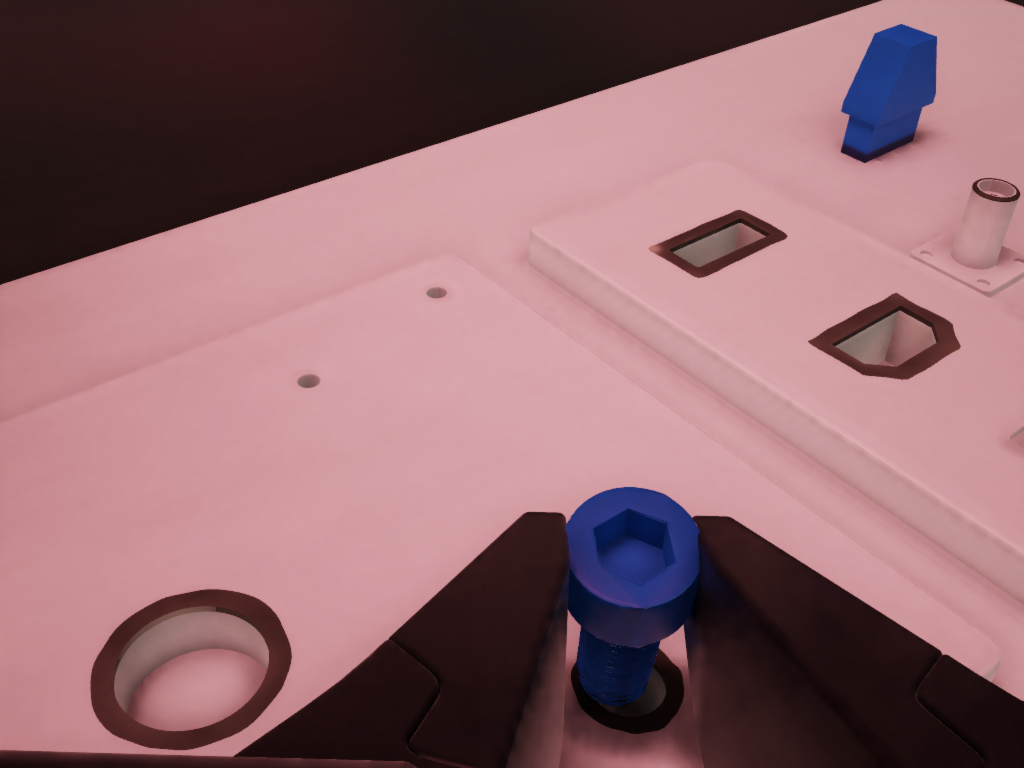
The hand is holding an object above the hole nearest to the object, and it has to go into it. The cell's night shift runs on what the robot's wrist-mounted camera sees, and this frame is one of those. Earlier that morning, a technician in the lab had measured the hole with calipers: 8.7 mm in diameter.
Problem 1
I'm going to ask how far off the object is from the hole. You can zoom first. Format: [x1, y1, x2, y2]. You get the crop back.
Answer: [410, 378, 800, 768]
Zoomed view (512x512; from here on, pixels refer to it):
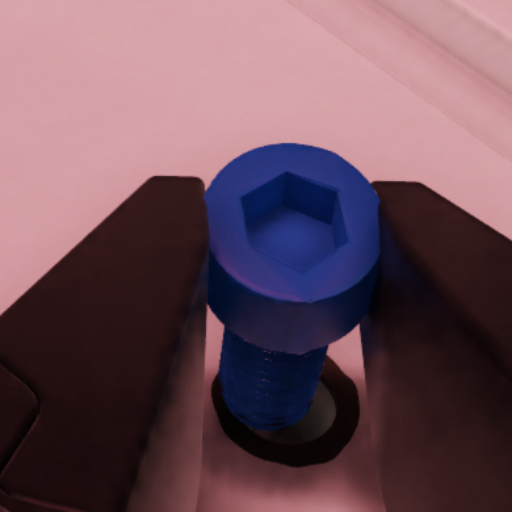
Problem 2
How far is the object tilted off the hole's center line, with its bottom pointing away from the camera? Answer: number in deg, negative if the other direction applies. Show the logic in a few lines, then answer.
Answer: If it were straight, the object would be seen about 38° from end-on
It's seen about 24° from end-on
Its back end leans 38 - 24 = 14° nearer to the camera, so its bottom points further from the camera
Final answer: +14
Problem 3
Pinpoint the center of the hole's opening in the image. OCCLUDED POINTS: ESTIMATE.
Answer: [285, 400]
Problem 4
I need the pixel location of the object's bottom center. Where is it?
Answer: [266, 384]
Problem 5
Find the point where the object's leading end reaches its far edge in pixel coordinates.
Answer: [273, 338]
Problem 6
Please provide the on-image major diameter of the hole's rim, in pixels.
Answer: 104
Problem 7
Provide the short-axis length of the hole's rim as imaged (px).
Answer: 84
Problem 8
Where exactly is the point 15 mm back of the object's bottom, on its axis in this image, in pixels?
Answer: [279, 304]
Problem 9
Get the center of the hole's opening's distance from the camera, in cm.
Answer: 13.1 cm
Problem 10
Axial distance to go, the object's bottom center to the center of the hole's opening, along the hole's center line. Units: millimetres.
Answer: 2.2 mm
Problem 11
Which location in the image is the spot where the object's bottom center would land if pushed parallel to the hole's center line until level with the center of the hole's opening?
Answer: [264, 399]
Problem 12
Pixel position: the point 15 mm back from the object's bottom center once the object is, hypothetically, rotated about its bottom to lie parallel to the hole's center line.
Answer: [283, 265]
